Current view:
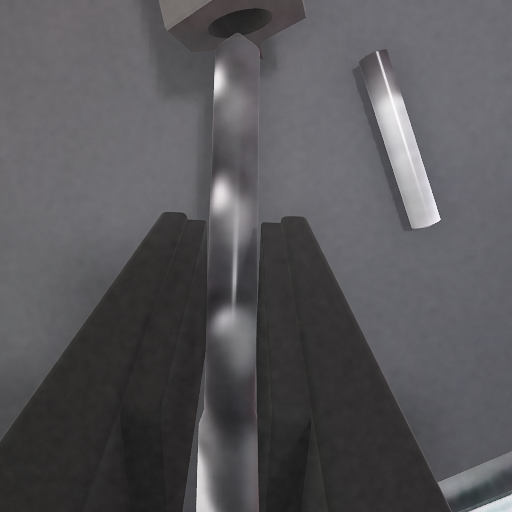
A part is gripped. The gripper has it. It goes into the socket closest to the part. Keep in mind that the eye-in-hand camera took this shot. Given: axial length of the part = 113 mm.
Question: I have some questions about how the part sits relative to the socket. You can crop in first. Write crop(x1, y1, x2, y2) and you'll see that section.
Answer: crop(130, 0, 380, 250)
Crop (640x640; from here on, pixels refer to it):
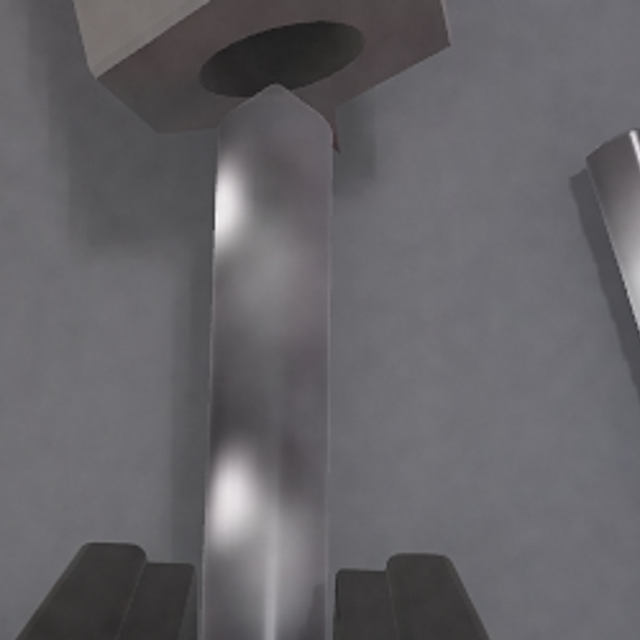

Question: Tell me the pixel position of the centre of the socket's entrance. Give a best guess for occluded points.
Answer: (281, 61)

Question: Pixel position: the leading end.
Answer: (276, 87)

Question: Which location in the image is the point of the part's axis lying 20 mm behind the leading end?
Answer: (270, 362)

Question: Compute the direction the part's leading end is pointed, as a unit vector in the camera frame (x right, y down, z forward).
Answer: [0.02, -0.99, 0.11]

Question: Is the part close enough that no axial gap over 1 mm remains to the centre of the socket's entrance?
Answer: Yes

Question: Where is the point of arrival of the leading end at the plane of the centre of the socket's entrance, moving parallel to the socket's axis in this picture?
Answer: (274, 79)

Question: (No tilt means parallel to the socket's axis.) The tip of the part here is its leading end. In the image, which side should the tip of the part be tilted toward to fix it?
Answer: Left

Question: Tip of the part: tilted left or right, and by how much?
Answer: Right by 12.4°

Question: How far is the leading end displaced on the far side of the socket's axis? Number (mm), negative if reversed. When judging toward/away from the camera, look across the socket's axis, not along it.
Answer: 3.0

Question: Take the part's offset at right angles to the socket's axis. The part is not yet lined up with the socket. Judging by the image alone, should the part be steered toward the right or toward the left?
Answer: Toward the right

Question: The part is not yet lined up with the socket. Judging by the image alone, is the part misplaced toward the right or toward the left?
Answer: Toward the left

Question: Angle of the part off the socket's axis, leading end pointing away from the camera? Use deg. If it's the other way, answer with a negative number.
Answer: 14.3

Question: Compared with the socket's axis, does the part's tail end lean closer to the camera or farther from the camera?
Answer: Closer
